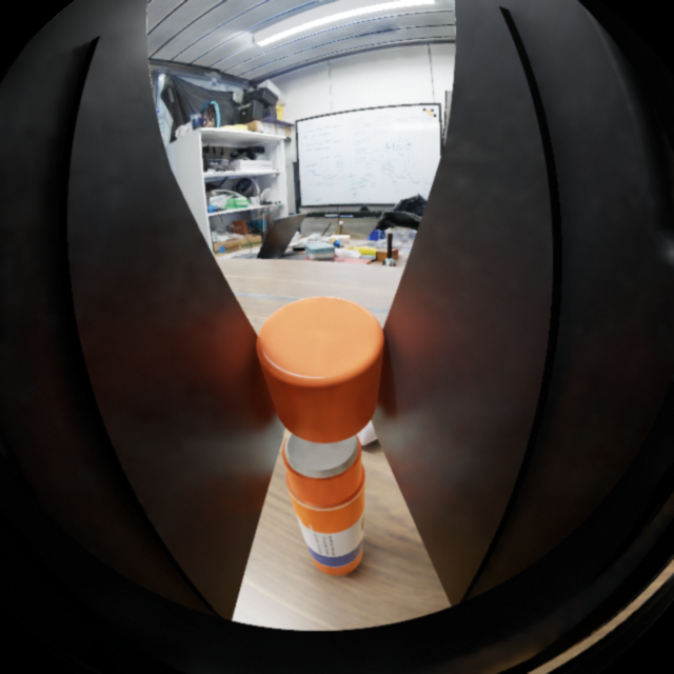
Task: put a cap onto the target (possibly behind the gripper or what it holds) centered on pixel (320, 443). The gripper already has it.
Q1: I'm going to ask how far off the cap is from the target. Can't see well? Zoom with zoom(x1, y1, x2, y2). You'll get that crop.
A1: zoom(210, 250, 460, 500)
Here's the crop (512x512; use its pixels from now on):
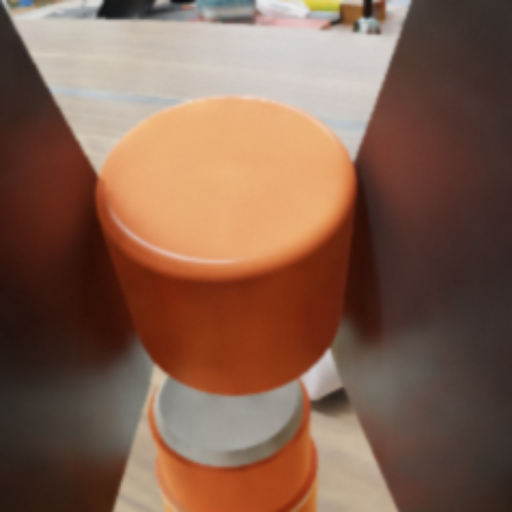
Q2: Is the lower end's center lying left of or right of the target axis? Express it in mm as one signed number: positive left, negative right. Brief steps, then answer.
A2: Lower end at [237, 302], target at [227, 396]
Gap along the axis ≈ 17.8 mm
Pushed straight on, it lands at [246, 393]
Its miss has a component of 19.0 px right
Scale that way ≈ 6.71 px/mm
Offset = 19.0 / 6.71 = 2.8 mm
Answer: -2.8
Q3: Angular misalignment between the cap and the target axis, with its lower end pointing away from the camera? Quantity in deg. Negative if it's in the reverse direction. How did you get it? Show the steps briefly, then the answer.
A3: If it were straight, the cap would be seen about 51° from end-on
It's seen about 35° from end-on
Its tail end leans 51 - 35 = 16° towards the camera, so its lower end points away from the camera
Answer: 16
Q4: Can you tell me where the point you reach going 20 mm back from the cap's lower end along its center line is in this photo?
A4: [226, 195]
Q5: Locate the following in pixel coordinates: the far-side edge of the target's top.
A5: [222, 345]
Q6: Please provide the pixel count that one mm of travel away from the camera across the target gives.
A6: 4.9
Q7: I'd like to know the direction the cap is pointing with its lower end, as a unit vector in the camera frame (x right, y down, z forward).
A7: [0.03, 0.72, 0.69]
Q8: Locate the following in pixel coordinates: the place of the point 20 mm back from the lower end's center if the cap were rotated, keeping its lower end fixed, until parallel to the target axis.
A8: [225, 165]
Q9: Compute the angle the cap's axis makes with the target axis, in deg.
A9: 16°
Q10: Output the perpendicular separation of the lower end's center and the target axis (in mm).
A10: 2.8 mm
